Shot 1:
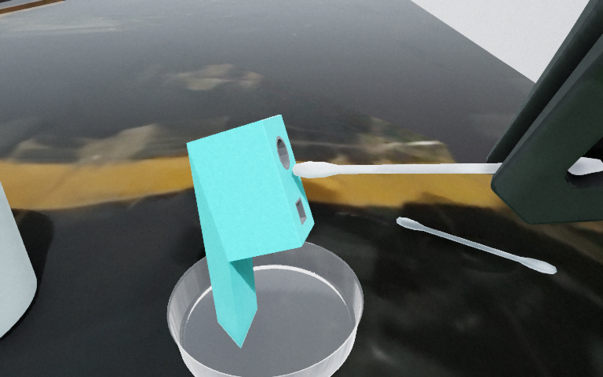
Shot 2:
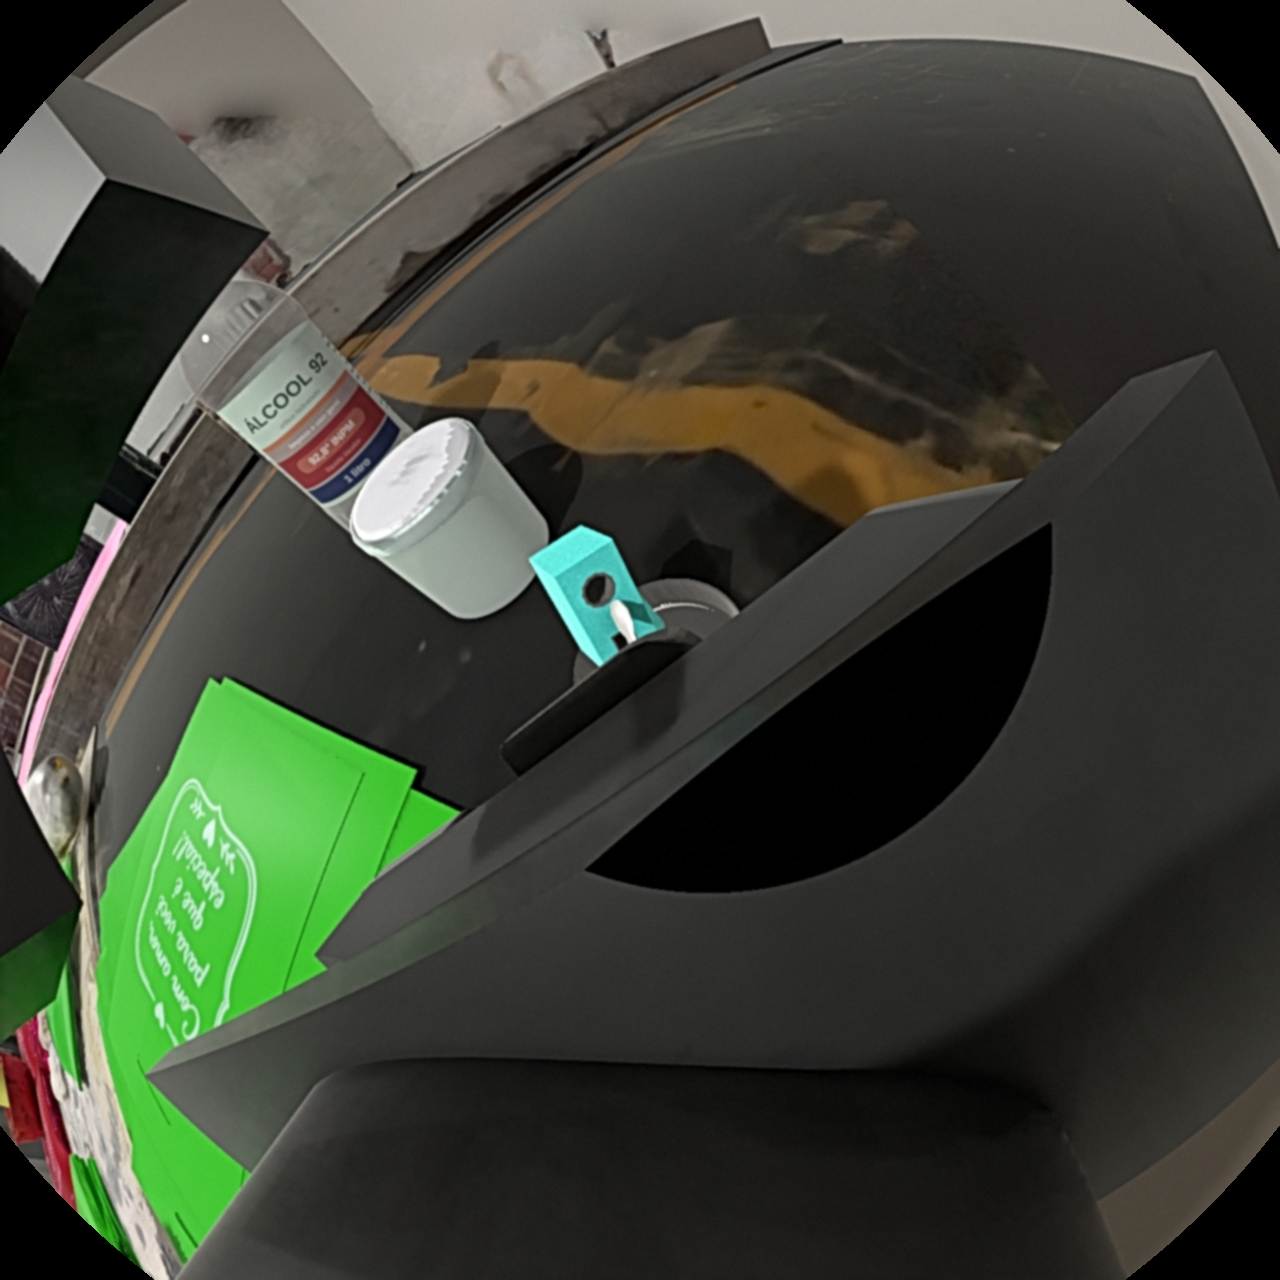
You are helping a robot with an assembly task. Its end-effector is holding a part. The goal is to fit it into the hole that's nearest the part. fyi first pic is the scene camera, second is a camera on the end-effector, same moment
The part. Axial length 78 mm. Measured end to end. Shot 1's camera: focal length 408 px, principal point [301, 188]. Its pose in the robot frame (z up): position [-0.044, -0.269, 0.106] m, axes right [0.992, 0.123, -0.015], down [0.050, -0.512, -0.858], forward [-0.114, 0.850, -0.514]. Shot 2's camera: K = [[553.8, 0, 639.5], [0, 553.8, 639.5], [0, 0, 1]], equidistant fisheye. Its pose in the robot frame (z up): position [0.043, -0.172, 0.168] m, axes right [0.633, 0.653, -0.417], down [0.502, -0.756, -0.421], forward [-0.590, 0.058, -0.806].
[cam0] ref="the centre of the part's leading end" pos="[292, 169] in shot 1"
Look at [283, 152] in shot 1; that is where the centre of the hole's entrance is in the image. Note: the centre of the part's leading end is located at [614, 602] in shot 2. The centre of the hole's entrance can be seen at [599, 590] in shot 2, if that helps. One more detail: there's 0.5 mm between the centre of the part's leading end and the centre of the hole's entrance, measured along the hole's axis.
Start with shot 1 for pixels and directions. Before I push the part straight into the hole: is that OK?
Not yet. Swing the part's back end 12° toward the top of the picture and 15° away from the viewer, pivoting on its leading end. Shift the part 0.0057 m toward the top of the picture and 0.0030 m toward the viewer. Then guide it straight in.
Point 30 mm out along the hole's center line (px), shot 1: [381, 125]
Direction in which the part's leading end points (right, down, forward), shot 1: [-0.87, -0.01, 0.48]
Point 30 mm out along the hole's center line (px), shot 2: [649, 622]
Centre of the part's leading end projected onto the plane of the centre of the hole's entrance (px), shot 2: [614, 602]
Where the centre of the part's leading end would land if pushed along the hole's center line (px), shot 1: [290, 170]
